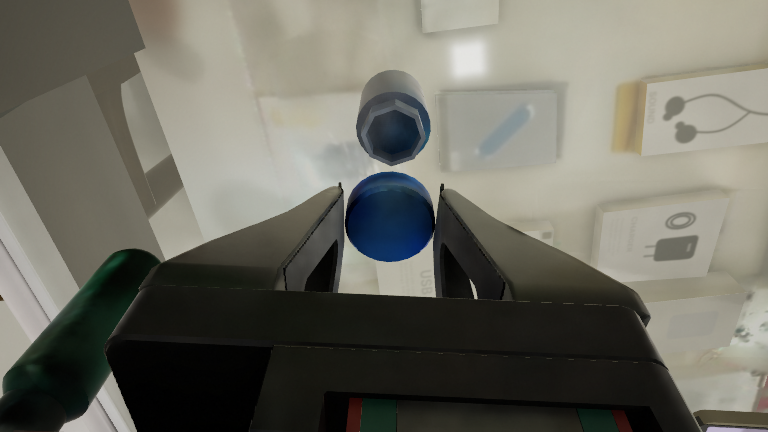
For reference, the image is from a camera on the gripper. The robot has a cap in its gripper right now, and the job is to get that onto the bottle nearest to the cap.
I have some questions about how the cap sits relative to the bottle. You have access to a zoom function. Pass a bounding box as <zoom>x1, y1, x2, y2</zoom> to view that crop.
<zoom>290, 70, 540, 320</zoom>
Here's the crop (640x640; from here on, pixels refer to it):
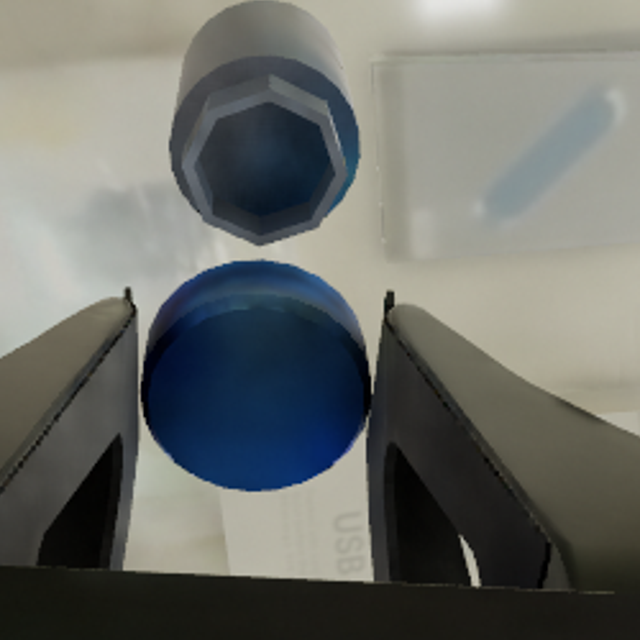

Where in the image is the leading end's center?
(255, 359)

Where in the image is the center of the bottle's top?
(265, 170)

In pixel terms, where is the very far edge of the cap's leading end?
(256, 451)

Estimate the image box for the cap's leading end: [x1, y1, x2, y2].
[144, 259, 365, 451]

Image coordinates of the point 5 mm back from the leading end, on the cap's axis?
(255, 381)

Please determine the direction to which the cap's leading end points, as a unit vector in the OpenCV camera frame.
[0.00, -0.51, 0.86]

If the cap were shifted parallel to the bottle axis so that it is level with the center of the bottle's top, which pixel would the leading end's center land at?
(254, 284)

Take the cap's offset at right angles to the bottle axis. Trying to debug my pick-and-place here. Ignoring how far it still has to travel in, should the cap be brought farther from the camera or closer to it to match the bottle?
Closer

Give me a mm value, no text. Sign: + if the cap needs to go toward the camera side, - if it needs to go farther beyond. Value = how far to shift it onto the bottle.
15.7

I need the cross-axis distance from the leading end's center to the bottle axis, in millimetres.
15.8
